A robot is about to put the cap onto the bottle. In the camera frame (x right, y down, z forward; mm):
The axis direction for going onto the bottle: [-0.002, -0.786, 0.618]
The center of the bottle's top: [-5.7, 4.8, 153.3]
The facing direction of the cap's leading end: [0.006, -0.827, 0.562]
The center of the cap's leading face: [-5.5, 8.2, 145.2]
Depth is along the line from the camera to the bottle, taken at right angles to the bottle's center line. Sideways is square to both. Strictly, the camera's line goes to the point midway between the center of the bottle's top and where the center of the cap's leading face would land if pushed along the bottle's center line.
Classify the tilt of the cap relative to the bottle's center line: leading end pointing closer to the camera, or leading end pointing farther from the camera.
closer

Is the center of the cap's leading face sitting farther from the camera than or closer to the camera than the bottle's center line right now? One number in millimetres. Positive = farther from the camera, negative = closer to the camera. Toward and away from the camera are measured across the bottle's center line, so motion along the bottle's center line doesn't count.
-4.3

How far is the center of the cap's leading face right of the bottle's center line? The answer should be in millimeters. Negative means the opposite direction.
0.0
